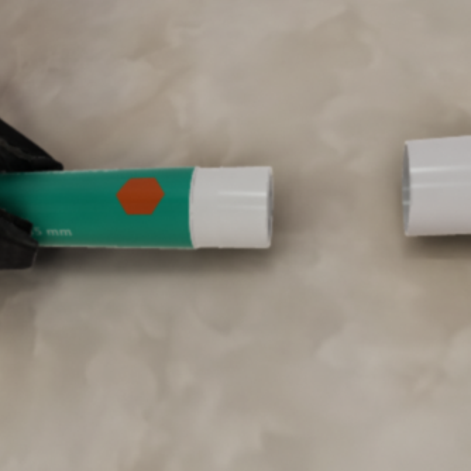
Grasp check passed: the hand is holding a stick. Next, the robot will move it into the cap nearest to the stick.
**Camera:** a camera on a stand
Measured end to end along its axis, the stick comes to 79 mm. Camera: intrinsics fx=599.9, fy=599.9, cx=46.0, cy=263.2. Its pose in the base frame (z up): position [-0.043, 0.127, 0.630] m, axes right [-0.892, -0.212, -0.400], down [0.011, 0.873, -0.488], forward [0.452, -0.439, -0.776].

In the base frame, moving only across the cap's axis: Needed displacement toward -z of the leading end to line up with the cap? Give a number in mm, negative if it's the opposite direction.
1.4

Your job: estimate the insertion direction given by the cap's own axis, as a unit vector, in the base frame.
[-1.00, 0.00, 0.00]

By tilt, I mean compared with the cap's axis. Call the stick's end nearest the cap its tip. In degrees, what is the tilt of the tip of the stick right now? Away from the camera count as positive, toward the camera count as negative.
+3°

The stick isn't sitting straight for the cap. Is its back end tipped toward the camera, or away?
Toward

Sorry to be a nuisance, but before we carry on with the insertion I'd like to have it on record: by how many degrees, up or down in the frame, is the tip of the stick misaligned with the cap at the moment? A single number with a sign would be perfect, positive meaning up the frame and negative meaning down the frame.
-3°

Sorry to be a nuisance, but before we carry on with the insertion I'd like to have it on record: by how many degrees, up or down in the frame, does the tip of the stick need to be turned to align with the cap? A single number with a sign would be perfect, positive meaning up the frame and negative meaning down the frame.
+3°

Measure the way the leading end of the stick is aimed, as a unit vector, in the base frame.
[-1.00, 0.01, -0.07]

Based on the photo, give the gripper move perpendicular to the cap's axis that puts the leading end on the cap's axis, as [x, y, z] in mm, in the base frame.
[0.0, -3.9, -1.4]

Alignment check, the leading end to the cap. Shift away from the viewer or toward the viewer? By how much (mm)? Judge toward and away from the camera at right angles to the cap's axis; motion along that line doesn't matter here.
Can't tell exactly from this view: somewhere between 3.0 mm toward and 12.0 mm away. I'd look again from closer, or from another side.
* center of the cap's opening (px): [405, 188]
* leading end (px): [270, 207]
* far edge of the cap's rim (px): [402, 189]
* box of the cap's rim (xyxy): [402, 143, 409, 233]
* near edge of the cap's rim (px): [409, 188]
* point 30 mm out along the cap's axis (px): [252, 197]
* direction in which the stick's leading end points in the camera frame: [0.92, 0.03, -0.40]
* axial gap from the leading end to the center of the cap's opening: 25.8 mm
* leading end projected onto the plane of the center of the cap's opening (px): [407, 200]
